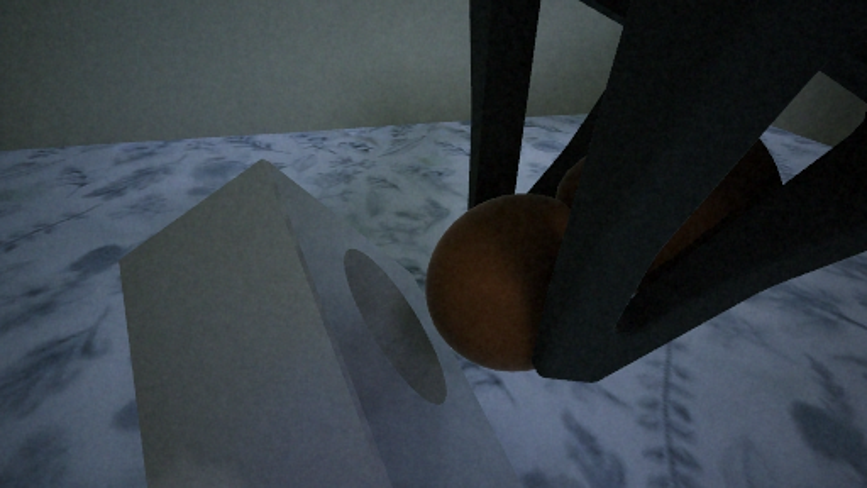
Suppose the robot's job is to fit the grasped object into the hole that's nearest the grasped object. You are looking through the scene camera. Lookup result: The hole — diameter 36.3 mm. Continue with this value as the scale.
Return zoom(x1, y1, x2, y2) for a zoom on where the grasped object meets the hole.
zoom(290, 178, 600, 488)
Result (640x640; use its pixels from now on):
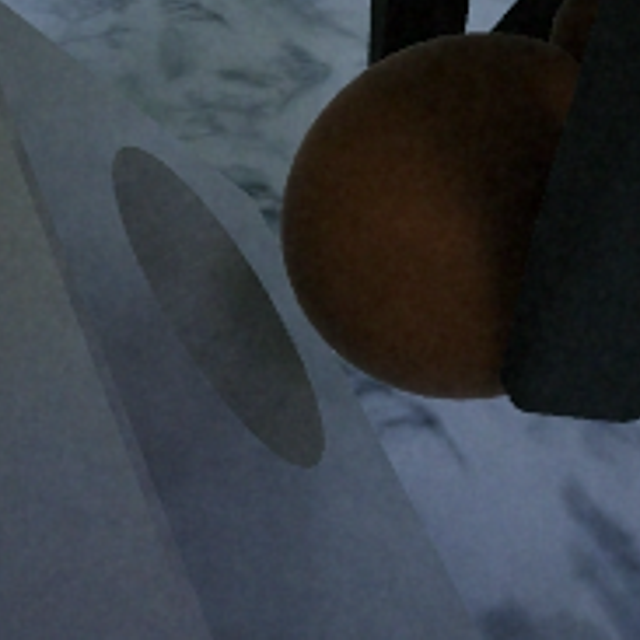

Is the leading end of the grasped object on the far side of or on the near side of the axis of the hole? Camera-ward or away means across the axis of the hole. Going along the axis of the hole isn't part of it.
far side

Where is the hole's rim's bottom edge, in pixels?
[321, 459]

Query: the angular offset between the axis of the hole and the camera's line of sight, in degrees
75.0

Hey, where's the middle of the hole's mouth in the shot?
[224, 298]

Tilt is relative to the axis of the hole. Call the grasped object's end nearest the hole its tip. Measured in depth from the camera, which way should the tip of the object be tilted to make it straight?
Away from the camera

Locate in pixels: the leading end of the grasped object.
[302, 307]

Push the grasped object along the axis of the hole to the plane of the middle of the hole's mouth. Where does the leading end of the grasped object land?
[258, 335]

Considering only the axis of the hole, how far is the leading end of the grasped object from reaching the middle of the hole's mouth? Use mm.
5.6 mm

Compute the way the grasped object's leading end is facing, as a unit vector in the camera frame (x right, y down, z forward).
[-0.86, 0.50, 0.08]

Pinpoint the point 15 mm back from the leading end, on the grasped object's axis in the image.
[430, 235]

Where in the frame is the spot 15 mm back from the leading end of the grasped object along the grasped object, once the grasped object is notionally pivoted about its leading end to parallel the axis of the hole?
[426, 229]

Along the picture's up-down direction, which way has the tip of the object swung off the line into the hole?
Upward

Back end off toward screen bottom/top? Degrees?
Toward screen bottom, 2.7°
